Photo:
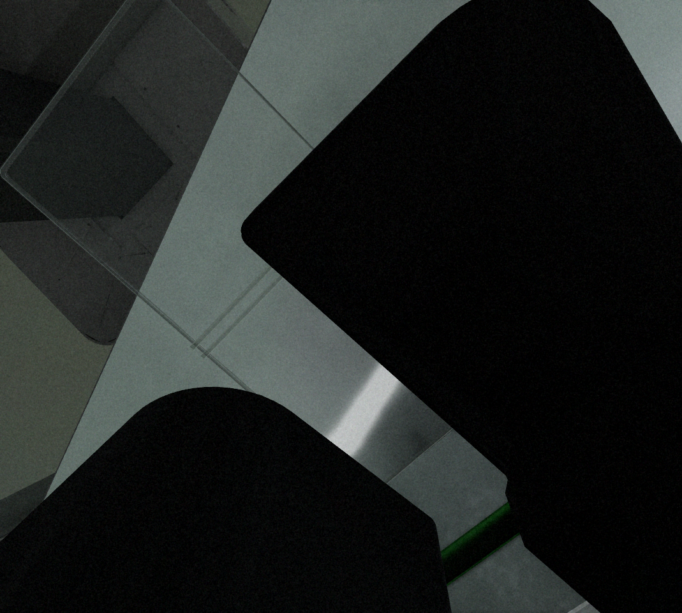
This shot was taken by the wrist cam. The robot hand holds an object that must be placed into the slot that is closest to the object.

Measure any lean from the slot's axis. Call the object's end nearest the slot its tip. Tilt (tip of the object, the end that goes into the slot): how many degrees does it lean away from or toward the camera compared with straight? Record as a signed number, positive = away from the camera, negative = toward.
-15°
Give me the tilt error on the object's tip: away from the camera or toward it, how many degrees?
Toward the camera, 15°
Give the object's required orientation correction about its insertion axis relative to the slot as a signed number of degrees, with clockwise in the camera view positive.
2°
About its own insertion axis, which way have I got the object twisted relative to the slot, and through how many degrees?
Counterclockwise, through 2 degrees.
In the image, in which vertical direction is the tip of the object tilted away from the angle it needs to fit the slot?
Down
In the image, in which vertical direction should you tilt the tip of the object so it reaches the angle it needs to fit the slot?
Up
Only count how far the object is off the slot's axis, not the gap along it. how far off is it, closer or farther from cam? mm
closer, 7 mm
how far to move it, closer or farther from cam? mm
farther, 7 mm
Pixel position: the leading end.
(444, 435)
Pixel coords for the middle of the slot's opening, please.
(430, 577)
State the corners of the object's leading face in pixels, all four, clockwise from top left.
(371, 494), (523, 366), (525, 369), (370, 498)
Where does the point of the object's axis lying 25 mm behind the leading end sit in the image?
(369, 364)
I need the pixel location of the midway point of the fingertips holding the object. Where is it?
(349, 339)
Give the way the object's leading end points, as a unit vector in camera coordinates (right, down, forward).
[0.70, 0.69, 0.18]
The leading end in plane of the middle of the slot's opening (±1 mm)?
no
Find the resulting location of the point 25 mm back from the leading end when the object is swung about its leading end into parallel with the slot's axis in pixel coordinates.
(369, 383)
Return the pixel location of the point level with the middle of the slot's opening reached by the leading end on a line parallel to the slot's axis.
(499, 472)
